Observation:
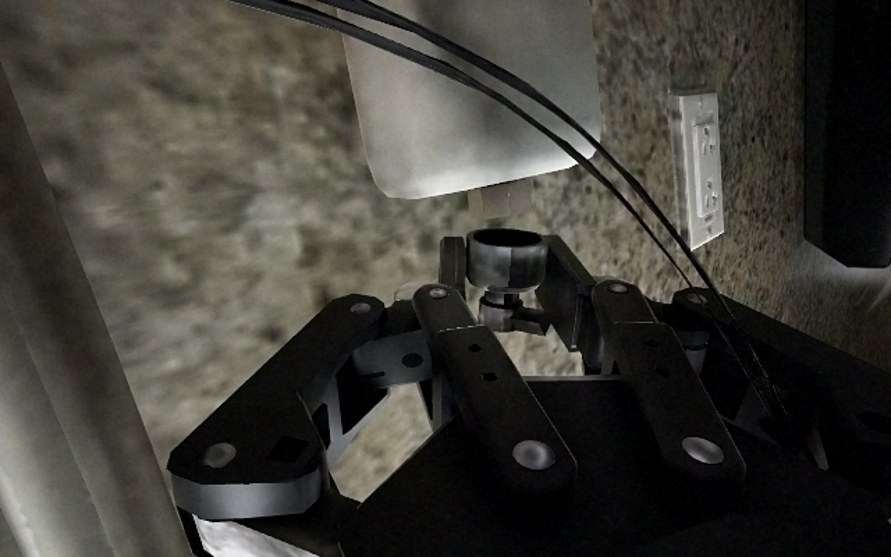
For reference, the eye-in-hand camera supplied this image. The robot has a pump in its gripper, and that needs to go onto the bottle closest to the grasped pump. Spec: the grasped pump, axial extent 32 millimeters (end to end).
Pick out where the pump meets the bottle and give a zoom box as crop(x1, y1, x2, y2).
crop(380, 150, 580, 350)
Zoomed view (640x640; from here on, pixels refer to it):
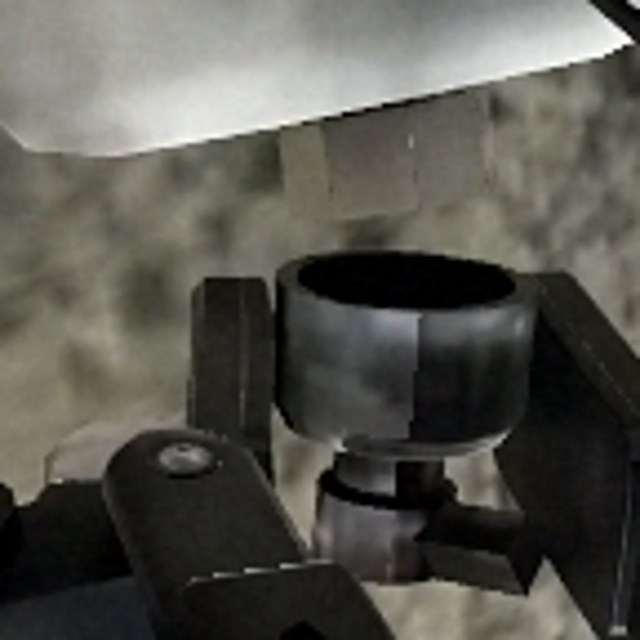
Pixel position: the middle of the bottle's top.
[394, 201]
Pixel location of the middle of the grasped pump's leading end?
[405, 274]
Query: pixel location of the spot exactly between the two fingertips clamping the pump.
[381, 354]
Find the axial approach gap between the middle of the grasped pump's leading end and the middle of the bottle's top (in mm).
7.6
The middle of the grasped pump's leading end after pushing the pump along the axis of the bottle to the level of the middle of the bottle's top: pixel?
[395, 196]
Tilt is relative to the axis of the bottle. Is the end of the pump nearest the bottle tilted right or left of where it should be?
right
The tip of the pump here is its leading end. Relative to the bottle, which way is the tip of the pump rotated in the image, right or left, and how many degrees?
Right, 12 degrees
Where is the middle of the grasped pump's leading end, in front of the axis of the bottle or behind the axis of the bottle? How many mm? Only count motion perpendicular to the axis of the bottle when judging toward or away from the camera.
Hard to tell from this view: somewhere between 6.0 mm in front and 10.0 mm behind. A closer look or another angle would help.
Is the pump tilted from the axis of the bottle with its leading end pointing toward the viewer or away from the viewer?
Toward
